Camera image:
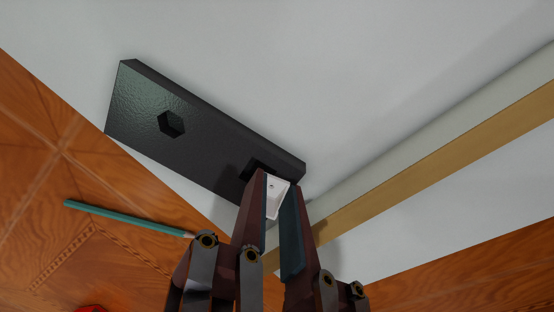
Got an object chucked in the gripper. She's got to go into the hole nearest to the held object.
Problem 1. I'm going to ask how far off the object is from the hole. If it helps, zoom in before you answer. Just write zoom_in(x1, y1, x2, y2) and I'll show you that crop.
zoom_in(190, 100, 330, 240)
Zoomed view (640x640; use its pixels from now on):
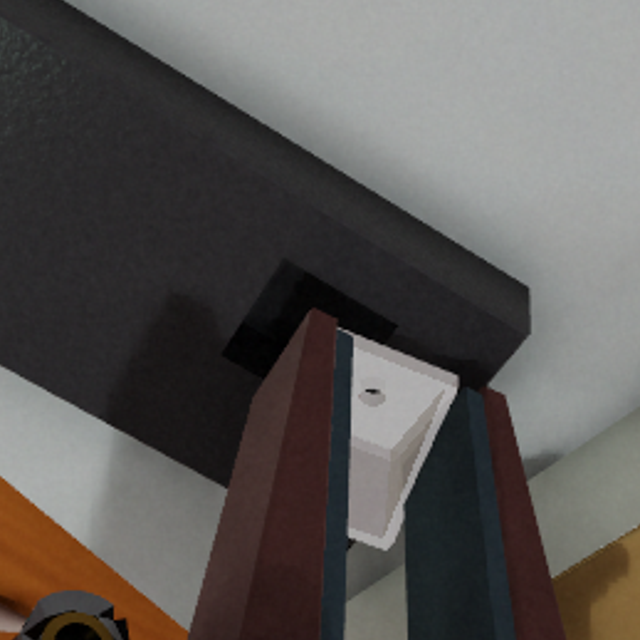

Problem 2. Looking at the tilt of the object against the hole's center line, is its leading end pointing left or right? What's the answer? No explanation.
Left

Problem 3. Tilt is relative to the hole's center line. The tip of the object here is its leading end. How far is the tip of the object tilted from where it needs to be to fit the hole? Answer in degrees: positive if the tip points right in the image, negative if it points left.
-6°

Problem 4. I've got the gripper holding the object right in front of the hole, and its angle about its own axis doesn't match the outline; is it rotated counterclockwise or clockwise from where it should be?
It's rotated 4° counterclockwise from where it should be.

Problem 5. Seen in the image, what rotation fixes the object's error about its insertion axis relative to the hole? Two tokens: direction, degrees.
clockwise 4

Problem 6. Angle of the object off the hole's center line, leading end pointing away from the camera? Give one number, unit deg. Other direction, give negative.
-13

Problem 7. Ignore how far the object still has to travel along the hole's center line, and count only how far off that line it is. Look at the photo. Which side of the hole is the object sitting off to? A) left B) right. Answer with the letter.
B

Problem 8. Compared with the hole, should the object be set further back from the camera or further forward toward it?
Further forward

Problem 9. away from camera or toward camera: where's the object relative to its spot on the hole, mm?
away from camera, 1.6 mm

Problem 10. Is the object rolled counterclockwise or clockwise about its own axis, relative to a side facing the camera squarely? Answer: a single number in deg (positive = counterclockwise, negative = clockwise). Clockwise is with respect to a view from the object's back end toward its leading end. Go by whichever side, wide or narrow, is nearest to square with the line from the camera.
-22
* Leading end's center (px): (368, 392)
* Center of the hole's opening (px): (307, 340)
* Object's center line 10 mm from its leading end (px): (362, 441)
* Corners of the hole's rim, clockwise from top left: (283, 257), (398, 325), (329, 417), (220, 355)
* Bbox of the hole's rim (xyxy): [220, 257, 398, 417]
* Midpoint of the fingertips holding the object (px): (379, 410)
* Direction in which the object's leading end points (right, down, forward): [0.07, -0.66, 0.75]
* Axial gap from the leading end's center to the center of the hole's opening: 7.1 mm
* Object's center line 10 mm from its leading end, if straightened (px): (359, 430)
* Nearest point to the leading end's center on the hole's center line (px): (299, 364)
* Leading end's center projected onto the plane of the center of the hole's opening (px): (373, 367)
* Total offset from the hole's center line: 12.0 mm
